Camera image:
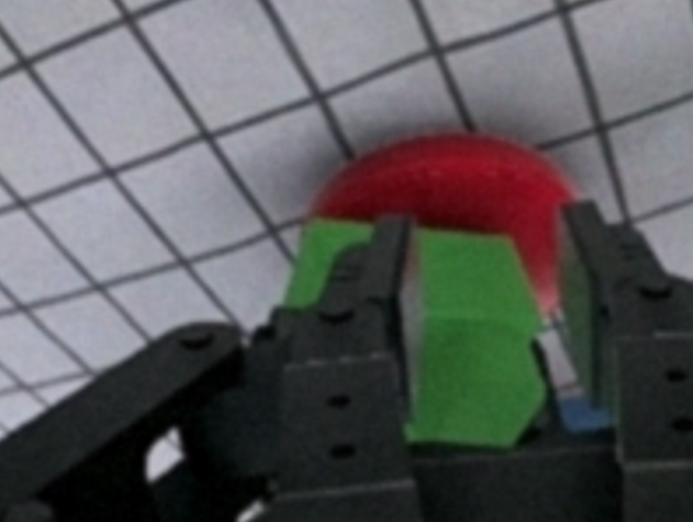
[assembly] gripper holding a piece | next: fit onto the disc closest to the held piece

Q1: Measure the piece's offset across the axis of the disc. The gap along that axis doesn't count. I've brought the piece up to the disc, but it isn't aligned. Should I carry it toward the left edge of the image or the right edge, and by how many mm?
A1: The right edge, 20.8 mm
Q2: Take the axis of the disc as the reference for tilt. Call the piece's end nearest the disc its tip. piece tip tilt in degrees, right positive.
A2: -8
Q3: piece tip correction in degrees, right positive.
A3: 8
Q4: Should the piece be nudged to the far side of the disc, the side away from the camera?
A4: Yes
